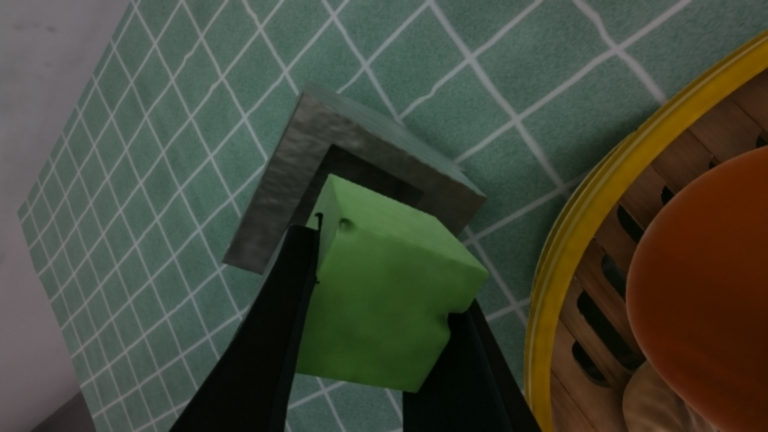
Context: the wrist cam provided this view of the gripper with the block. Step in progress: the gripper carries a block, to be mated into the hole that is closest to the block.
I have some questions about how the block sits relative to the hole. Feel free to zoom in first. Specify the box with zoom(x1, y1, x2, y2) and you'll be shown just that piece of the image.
zoom(180, 50, 510, 380)
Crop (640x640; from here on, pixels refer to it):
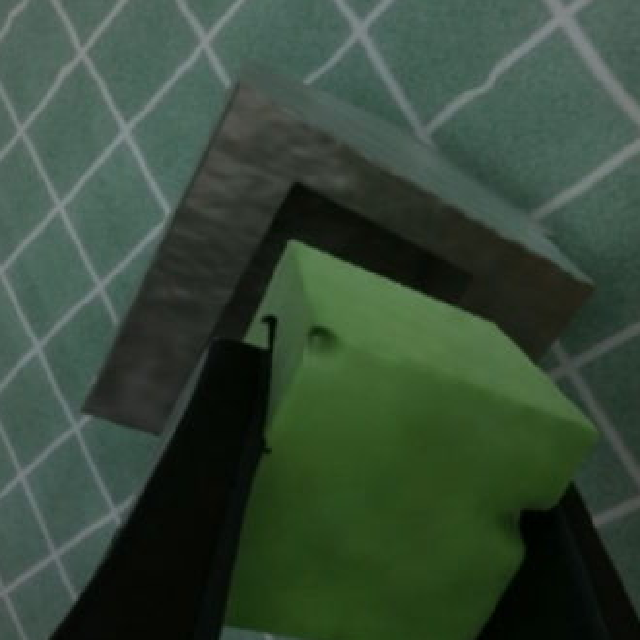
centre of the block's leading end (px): (350, 385)
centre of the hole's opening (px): (339, 317)
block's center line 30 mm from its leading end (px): (401, 516)
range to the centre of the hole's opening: 11.3 cm
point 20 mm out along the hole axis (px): (352, 379)
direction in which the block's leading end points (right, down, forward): [-0.24, -0.37, 0.90]
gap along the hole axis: 23.6 mm
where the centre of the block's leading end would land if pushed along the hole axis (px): (335, 309)
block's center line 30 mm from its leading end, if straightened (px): (383, 547)

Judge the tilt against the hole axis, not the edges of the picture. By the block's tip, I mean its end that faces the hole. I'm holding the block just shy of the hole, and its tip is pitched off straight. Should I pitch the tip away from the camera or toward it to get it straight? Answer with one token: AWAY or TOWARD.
TOWARD

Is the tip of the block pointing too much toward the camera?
No

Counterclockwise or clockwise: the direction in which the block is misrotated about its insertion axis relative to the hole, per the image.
counterclockwise

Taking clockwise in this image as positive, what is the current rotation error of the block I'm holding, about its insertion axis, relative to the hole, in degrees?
-4°

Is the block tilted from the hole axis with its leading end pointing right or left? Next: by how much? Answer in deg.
left, 5 degrees

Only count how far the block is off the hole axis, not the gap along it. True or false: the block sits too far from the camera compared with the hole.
False

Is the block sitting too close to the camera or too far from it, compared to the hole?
Too close
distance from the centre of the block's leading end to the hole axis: 1.8 mm
